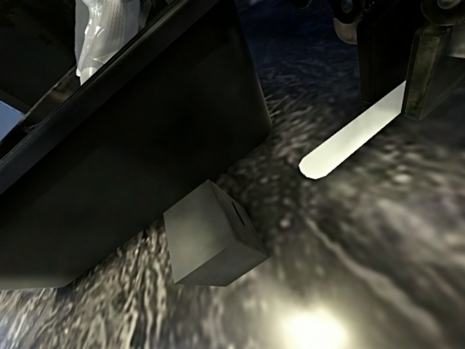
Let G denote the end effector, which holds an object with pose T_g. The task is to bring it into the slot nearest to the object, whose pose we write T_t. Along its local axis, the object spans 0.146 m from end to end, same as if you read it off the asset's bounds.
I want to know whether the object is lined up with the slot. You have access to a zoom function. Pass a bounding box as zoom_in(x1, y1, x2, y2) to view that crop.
zoom_in(170, 50, 430, 310)
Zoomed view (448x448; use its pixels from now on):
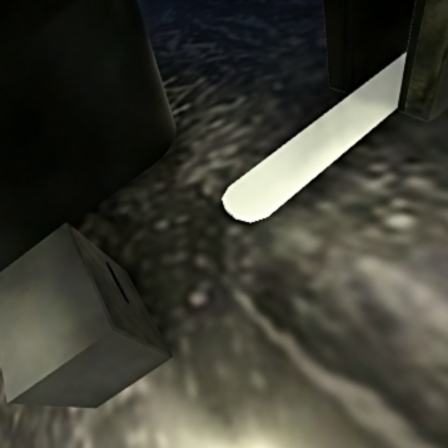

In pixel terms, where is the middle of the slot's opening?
[116, 281]

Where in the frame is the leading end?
[231, 214]

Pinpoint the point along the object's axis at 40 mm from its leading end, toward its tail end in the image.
[359, 107]

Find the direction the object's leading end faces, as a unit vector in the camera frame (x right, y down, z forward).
[-0.76, 0.65, 0.03]

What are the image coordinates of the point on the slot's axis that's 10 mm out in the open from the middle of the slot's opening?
[148, 258]

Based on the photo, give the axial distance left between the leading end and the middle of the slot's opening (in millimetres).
33.0 mm

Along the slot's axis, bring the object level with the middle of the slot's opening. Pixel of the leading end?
[124, 290]

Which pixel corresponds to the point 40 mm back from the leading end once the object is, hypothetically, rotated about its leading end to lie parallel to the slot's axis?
[375, 111]

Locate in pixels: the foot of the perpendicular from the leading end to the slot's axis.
[223, 204]

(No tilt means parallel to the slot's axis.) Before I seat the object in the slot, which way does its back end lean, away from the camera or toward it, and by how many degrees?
Away from the camera, by 4 degrees.

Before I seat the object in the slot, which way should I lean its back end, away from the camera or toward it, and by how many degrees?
Toward the camera, by 4 degrees.

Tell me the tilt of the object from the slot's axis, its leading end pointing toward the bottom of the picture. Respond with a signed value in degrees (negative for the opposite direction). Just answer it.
4

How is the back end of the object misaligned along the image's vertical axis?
Tilted up
